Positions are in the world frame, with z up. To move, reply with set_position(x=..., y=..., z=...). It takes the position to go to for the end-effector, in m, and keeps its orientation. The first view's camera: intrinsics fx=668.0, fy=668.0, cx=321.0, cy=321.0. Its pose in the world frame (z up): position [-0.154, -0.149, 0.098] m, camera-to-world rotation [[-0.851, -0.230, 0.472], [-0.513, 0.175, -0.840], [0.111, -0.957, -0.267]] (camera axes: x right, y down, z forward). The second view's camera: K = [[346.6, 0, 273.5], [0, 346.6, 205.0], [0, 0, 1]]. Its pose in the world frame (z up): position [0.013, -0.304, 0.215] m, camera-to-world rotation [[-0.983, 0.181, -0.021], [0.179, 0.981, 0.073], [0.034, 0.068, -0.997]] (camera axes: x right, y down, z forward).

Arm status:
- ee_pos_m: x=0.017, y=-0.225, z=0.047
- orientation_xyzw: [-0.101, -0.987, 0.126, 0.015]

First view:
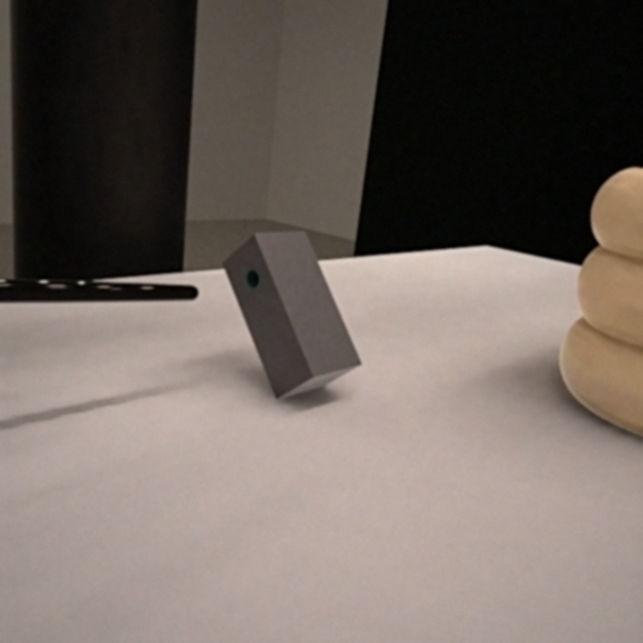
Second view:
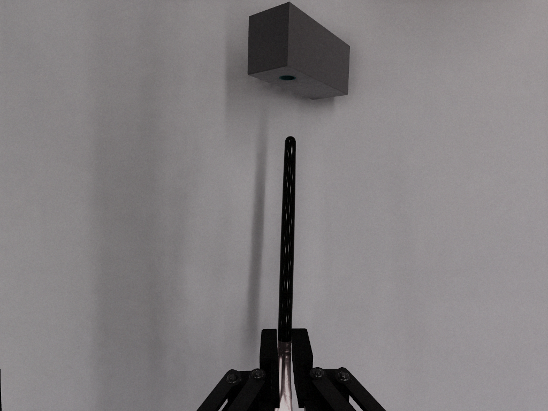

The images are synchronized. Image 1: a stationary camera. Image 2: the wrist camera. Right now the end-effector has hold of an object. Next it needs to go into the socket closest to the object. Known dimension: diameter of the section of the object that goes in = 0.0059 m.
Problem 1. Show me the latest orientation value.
[-0.101, -0.987, 0.126, 0.015]
